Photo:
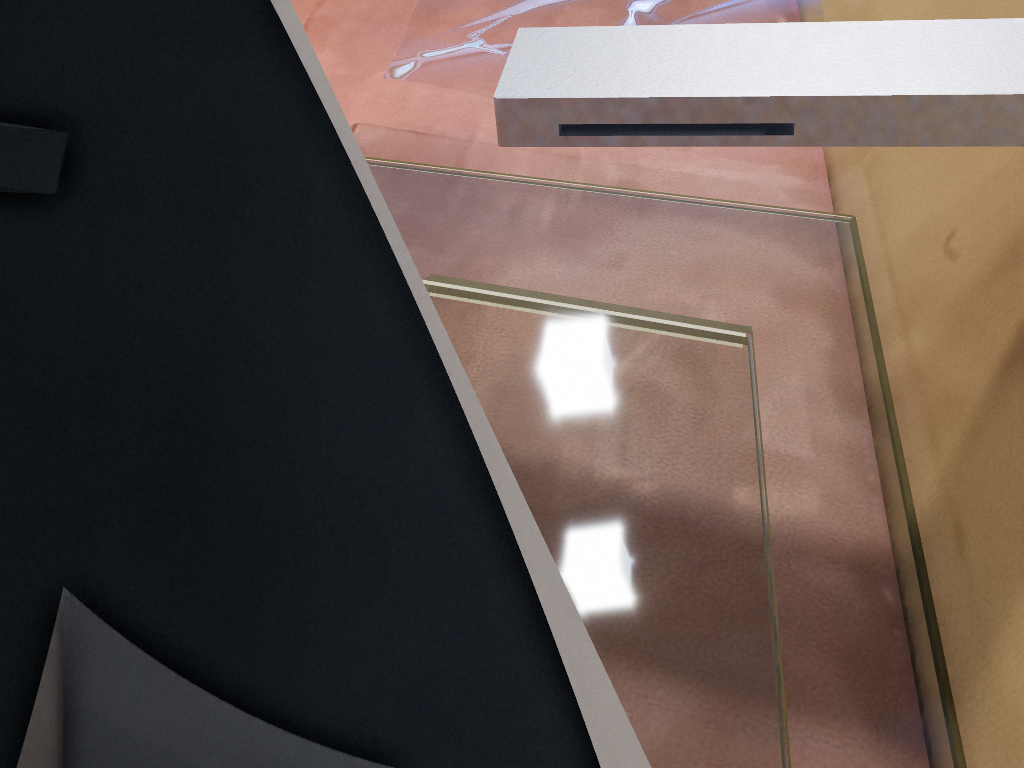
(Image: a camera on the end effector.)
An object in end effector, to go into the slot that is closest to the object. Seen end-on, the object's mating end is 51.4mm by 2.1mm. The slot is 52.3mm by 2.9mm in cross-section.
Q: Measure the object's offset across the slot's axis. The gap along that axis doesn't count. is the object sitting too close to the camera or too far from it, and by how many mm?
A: too close to the camera, 16.3 mm

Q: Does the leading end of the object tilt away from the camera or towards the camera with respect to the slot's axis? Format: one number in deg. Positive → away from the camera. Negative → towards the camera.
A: 0

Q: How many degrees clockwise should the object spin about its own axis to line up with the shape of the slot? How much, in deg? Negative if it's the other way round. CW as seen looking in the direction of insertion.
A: -10

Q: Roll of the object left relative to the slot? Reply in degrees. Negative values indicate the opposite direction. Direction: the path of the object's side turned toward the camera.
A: -10

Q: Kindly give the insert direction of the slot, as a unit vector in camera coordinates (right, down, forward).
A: [0.15, -0.64, 0.75]

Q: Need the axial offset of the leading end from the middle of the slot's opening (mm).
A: 91.4 mm

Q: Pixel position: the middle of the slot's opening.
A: (674, 129)

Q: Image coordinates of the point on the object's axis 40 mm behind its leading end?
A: (566, 489)

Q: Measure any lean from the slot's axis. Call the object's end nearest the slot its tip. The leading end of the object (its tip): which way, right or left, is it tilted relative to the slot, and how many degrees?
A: Left, 2°

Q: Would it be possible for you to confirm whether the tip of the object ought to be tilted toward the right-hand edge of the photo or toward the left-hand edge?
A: It ought to be tilted toward the right-hand edge.

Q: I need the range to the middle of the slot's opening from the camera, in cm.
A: 25.8 cm

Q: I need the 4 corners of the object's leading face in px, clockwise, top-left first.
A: (426, 273), (751, 322), (748, 332), (426, 284)

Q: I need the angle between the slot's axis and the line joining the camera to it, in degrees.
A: 27 degrees

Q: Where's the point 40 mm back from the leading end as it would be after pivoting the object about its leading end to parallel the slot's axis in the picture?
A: (555, 487)

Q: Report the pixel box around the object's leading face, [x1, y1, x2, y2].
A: [426, 273, 751, 332]

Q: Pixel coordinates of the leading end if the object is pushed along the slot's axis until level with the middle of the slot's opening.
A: (629, 55)

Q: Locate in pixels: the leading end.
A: (587, 302)
